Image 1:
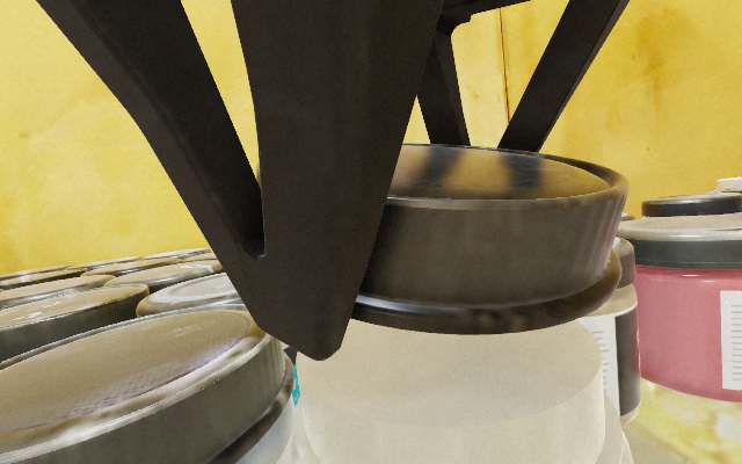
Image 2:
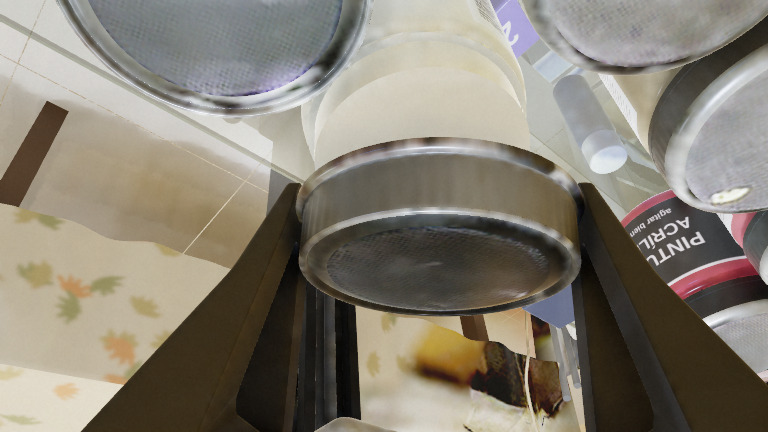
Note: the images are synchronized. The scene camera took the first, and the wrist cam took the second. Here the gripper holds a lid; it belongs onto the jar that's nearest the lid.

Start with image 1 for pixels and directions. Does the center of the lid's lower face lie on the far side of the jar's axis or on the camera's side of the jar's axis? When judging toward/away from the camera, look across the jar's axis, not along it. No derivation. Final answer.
Far side

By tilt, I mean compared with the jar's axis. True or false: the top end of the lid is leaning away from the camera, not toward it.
False

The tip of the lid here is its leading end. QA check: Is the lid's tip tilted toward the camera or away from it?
The tip is tilted 15° away from the camera.

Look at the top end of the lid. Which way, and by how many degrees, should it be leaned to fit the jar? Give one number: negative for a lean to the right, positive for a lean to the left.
+10°

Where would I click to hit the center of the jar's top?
[433, 331]

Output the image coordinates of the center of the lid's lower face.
[421, 229]

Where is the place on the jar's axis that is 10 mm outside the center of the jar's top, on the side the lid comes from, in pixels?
[429, 287]

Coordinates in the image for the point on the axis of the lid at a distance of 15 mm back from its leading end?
[426, 160]

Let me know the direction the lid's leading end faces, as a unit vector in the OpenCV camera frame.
[-0.02, 0.93, 0.36]

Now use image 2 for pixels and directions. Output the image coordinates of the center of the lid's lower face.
[436, 218]

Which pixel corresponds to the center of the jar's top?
[422, 162]

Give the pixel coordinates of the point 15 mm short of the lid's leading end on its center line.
[436, 273]

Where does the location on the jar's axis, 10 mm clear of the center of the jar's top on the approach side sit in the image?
[427, 186]

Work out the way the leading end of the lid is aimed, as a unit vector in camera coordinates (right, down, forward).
[0.04, -0.89, 0.46]

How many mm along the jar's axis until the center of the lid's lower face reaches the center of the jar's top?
23 mm

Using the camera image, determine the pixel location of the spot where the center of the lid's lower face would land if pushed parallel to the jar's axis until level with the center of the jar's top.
[424, 159]

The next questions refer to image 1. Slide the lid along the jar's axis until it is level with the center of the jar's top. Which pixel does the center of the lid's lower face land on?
[431, 329]
